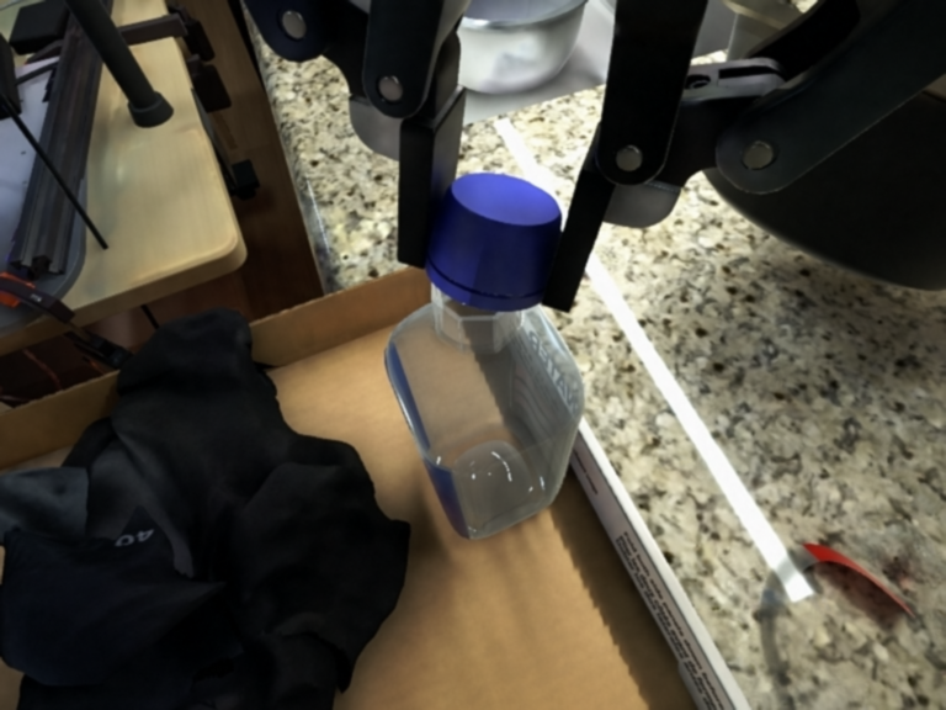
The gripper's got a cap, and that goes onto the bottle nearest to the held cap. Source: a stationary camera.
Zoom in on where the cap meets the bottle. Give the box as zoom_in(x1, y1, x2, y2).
zoom_in(380, 150, 600, 370)
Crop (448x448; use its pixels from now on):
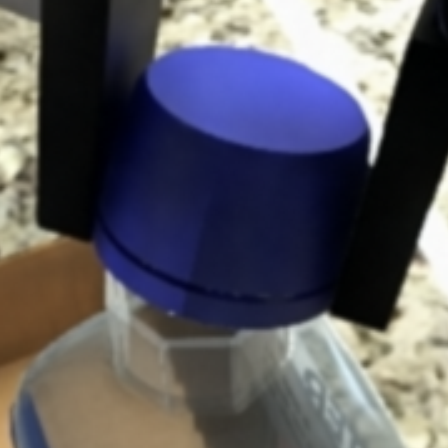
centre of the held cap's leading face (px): (219, 257)
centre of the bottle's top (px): (197, 270)
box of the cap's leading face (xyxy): [91, 189, 343, 336]
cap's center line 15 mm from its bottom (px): (246, 148)
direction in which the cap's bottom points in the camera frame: [-0.19, 0.74, 0.65]
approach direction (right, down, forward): [0.05, 0.50, 0.86]
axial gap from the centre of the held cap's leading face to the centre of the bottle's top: 8.6 mm
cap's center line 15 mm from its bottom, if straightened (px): (216, 173)
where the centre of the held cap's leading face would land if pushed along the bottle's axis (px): (221, 299)

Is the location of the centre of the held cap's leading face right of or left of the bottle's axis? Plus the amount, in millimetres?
2.9 mm right

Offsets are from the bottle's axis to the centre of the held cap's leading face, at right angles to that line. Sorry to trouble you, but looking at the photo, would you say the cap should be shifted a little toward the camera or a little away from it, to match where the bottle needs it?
away

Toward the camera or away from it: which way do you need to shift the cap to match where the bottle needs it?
Away

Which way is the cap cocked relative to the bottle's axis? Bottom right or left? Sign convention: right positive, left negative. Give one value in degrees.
-14

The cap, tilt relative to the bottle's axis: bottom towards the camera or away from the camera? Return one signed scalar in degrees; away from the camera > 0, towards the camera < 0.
-18

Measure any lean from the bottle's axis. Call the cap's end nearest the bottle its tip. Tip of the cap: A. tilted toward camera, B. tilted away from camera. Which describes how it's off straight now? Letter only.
A
